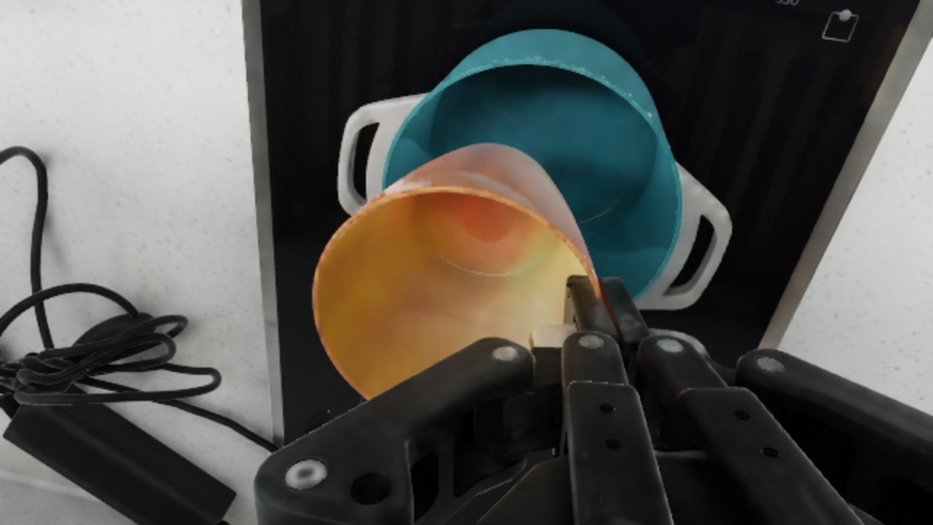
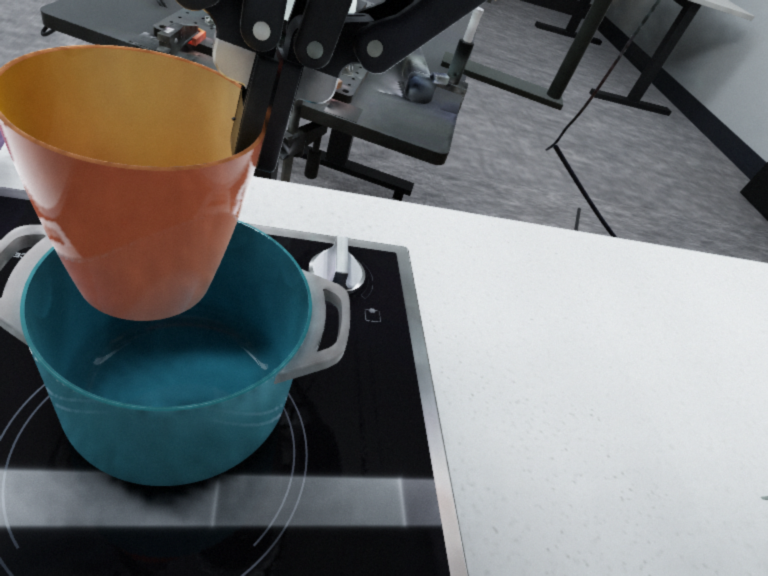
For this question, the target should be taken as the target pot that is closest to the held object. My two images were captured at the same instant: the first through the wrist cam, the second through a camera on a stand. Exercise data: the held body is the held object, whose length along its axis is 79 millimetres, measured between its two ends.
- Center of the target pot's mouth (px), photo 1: (525, 213)
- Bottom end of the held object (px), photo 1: (490, 206)
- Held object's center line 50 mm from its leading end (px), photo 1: (469, 272)
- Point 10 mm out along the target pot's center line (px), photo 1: (523, 225)
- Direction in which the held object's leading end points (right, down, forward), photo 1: [0.16, -0.48, 0.86]
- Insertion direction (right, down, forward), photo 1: [0.18, -0.50, 0.84]
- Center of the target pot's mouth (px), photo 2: (179, 292)
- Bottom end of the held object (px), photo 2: (146, 277)
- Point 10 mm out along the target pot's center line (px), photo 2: (179, 275)
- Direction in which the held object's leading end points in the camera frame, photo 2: [-0.28, 0.71, 0.65]
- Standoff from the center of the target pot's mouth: 4.3 mm
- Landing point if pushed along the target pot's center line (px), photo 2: (147, 284)
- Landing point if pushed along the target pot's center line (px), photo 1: (492, 201)
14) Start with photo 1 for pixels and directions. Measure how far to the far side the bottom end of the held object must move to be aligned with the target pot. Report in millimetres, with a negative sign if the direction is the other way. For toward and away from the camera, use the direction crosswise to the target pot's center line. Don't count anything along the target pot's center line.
0.9
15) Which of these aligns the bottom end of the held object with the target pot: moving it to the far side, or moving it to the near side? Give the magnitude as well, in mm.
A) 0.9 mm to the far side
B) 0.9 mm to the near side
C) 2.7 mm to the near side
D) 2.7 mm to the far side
A
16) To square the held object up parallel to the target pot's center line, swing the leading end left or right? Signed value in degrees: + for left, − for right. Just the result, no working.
-1
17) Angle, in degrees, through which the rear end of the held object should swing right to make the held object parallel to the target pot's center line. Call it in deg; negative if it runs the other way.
-1
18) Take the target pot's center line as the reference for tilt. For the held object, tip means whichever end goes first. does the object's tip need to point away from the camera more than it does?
no
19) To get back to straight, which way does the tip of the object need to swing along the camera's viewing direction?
Toward the camera
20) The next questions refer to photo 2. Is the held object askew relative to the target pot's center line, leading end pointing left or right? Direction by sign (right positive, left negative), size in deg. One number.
-1
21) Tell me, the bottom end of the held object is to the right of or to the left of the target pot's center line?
Left
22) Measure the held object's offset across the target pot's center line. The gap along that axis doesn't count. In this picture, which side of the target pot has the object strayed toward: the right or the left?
It has strayed toward the left.
